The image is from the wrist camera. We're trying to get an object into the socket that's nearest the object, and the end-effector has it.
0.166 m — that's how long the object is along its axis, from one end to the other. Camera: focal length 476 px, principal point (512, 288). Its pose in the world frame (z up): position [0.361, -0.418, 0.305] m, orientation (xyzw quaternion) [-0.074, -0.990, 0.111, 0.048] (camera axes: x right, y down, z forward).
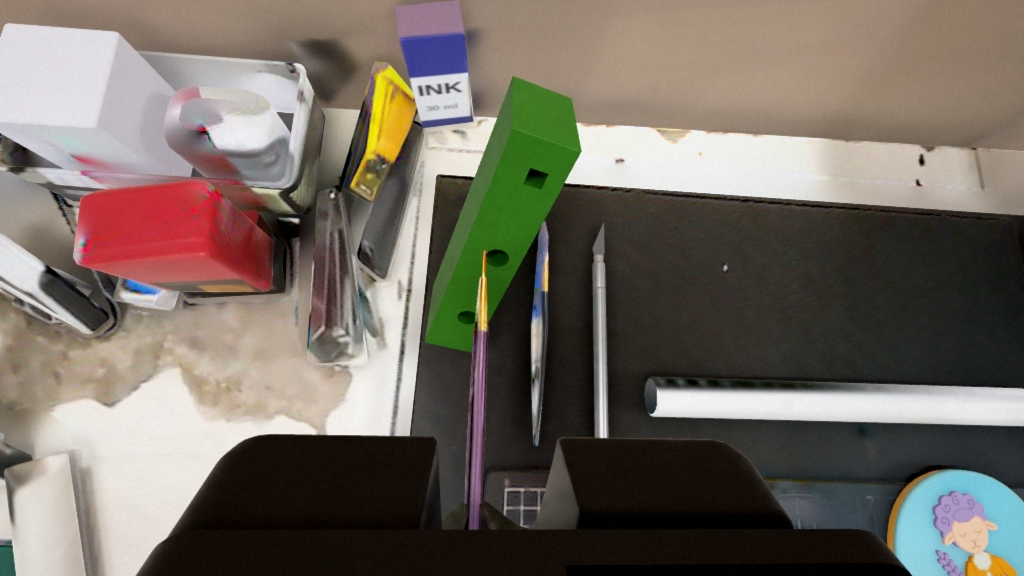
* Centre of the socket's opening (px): (496, 258)
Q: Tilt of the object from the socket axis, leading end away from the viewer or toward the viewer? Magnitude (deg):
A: Toward, 14°
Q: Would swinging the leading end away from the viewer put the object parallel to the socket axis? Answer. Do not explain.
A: Yes
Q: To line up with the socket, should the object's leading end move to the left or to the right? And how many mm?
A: Right, 5 mm
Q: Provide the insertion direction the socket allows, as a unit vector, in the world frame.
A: [-0.17, -0.85, -0.50]
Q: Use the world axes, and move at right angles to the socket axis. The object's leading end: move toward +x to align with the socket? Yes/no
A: No
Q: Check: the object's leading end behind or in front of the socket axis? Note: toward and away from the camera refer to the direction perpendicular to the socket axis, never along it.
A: In front
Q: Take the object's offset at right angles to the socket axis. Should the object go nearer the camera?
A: No
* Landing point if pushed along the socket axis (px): (485, 239)
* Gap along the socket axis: 7 mm
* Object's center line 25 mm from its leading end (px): (482, 304)
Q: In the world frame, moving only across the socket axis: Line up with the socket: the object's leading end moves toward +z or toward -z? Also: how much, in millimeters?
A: -z, 9 mm
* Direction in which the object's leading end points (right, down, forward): [0.01, -0.87, 0.49]
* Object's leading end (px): (485, 251)
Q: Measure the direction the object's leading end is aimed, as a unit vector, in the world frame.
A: [-0.18, -0.94, -0.28]
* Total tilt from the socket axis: 14°
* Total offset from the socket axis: 12 mm
